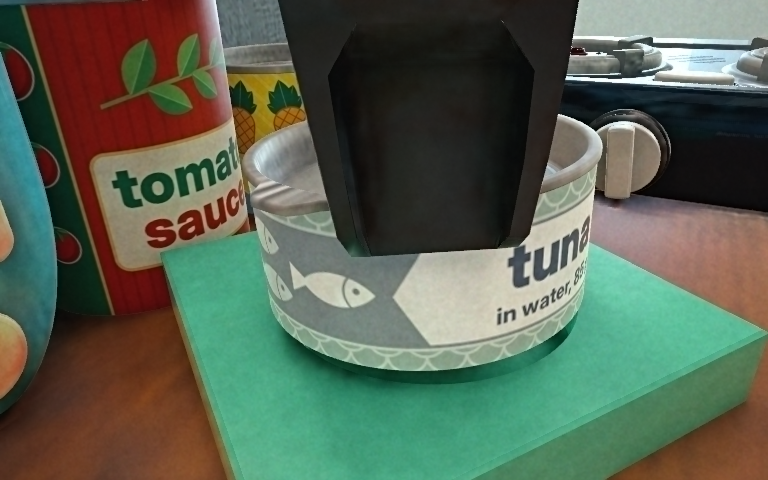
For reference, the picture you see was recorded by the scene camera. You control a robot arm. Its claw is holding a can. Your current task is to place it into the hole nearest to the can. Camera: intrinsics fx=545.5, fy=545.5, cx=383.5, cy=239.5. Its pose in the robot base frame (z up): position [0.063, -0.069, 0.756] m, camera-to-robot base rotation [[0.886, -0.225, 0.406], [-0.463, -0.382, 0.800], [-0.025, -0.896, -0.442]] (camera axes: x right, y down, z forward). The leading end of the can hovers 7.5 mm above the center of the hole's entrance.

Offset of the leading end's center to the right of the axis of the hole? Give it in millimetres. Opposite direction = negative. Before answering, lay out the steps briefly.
Leading end at (422, 274), hole at (426, 286)
Gap along the axis ≈ 7.5 mm
Pushed straight in, it lands at (422, 303)
Its miss has a component of 4.0 px left
Scale that way ≈ 4.4 px/mm
Offset = 4.0 / 4.4 = 0.9 mm
=> -0.9

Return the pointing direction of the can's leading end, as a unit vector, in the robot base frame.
[0.03, -0.03, -1.00]

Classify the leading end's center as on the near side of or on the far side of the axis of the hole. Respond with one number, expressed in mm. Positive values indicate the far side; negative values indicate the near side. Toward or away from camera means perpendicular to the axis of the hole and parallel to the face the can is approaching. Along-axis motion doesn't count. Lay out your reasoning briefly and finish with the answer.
Leading end at (422, 274), hole at (426, 286)
Gap along the axis ≈ 7.5 mm
Pushed straight in, it lands at (422, 303)
Its miss has a component of 17.0 px to the near side
Scale that way ≈ 2.34 px/mm
Offset = 17.0 / 2.34 = 7.3 mm
=> -7.3

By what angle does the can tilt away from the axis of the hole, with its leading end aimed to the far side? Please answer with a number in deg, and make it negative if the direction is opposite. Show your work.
If it were straight, the can would be seen about 60° from end-on
It's seen about 61° from end-on
Its back end leans 61 - 60 = 1° to the far side, so its leading end points to the near side
=> -1

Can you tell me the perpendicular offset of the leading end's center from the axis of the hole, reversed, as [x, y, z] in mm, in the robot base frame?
[4.6, 5.7, 0.0]

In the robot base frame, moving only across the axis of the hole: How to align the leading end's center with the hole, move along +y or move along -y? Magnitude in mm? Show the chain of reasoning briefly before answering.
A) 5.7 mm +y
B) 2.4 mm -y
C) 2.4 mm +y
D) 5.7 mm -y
Move right ≈ 0.9 mm, along [0.85, -0.53, 0.00]
Move to the far side ≈ 7.3 mm, along [0.53, 0.85, 0.00]
y: 0.9 × -0.53 + 7.3 × 0.85 = 5.7 mm
=> A
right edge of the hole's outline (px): (574, 289)
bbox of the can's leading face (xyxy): [270, 215, 583, 372]
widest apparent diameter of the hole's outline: 296 px
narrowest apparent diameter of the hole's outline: 157 px
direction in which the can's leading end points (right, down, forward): [0.07, 0.90, 0.43]
